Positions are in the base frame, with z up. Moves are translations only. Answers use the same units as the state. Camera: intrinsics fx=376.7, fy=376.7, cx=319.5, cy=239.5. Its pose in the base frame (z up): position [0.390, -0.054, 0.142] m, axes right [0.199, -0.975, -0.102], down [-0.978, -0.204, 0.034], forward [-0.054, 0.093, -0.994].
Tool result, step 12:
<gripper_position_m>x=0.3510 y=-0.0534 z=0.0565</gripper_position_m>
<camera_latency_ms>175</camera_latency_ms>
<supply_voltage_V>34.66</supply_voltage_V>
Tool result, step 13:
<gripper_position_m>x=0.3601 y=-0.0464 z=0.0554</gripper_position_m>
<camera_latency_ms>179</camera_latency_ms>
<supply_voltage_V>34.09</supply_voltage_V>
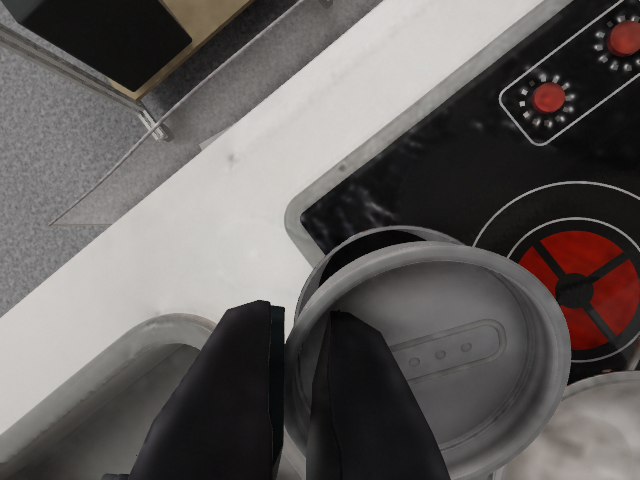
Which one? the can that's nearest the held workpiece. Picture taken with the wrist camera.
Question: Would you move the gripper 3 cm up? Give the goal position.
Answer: x=0.3601 y=-0.0464 z=0.0854
